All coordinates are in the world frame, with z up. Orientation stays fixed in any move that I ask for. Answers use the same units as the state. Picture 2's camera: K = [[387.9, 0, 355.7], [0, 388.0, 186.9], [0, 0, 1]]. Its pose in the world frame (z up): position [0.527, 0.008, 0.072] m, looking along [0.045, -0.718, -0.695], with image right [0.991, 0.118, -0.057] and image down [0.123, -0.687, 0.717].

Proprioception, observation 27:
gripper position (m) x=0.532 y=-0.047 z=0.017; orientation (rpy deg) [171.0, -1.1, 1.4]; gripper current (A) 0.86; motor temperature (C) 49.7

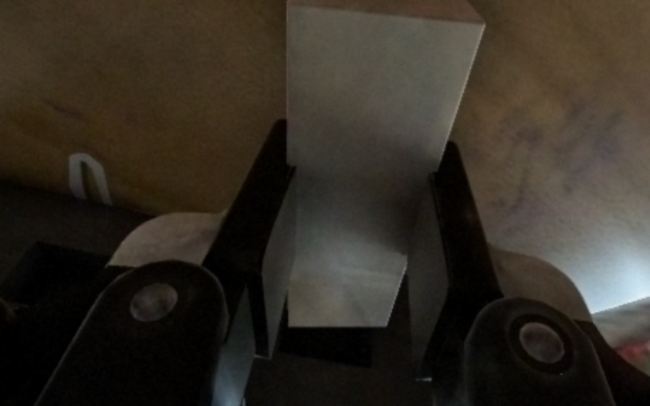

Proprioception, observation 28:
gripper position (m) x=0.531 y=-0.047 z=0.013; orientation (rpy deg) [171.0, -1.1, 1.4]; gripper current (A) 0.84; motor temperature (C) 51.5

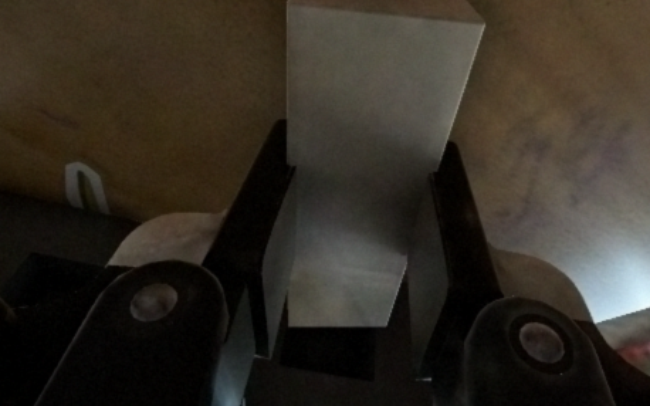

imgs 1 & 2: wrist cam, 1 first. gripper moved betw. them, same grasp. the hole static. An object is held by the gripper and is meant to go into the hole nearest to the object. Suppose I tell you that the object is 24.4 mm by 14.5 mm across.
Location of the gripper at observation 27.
x=0.532 y=-0.047 z=0.017

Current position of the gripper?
x=0.531 y=-0.047 z=0.013

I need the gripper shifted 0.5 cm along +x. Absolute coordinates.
x=0.536 y=-0.047 z=0.013
